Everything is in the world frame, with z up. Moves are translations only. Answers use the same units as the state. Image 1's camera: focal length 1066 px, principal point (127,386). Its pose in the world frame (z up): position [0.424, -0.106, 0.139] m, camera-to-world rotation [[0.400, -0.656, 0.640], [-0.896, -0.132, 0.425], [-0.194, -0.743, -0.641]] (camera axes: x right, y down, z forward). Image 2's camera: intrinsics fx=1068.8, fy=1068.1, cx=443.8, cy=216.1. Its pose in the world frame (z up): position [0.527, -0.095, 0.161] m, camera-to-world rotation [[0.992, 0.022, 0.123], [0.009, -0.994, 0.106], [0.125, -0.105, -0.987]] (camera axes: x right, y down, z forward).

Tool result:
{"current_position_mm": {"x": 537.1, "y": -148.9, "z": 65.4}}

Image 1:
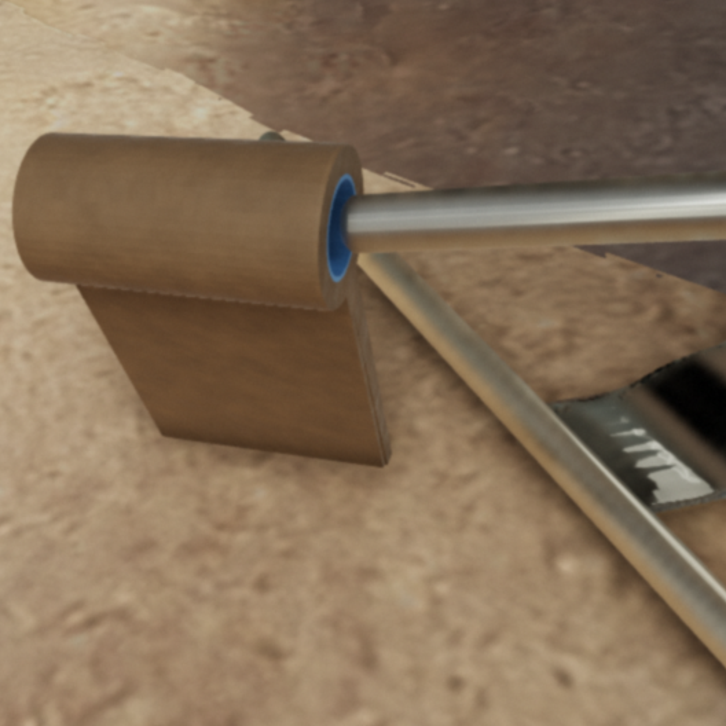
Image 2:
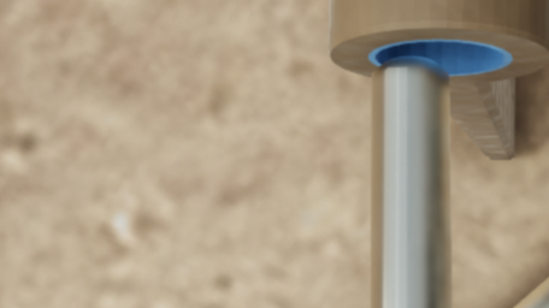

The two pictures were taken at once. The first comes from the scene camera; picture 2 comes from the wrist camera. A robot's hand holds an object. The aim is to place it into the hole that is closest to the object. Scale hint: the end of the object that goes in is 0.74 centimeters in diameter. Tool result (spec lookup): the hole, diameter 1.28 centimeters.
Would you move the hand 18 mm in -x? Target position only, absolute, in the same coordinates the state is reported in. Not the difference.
{"x": 519.1, "y": -148.9, "z": 65.4}
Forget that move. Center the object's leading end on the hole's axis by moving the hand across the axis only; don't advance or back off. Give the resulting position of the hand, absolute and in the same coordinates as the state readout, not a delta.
{"x": 540.3, "y": -148.9, "z": 62.5}
